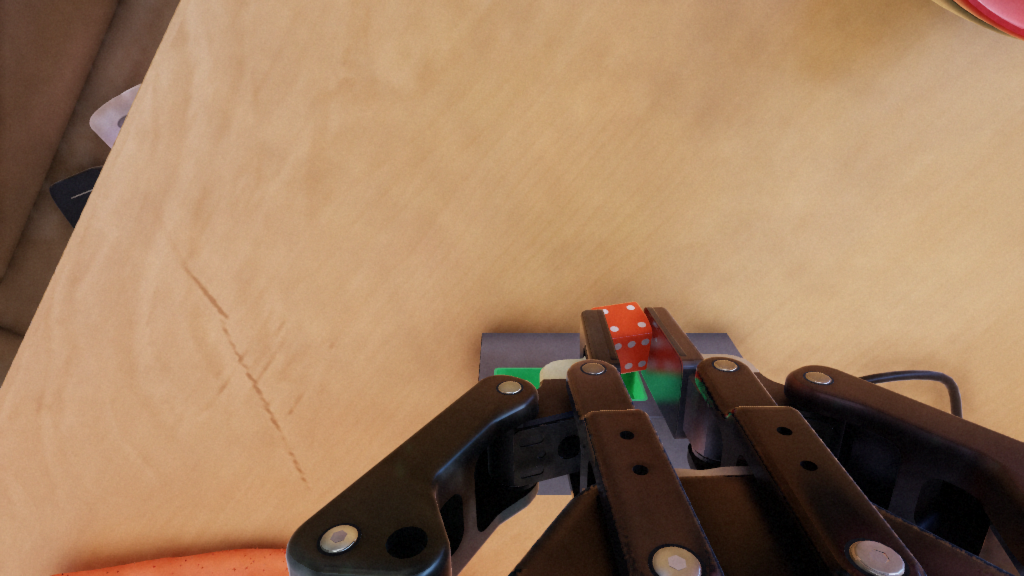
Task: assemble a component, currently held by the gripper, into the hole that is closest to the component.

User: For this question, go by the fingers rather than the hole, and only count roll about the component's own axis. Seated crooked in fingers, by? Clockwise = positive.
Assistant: -11°
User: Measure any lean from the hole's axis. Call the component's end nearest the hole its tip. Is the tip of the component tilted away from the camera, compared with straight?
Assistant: Yes
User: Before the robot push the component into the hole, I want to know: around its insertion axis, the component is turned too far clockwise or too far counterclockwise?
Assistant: Too far counterclockwise
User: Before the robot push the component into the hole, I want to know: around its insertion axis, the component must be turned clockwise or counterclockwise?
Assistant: Clockwise
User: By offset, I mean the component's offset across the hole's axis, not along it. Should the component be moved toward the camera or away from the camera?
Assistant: away from the camera
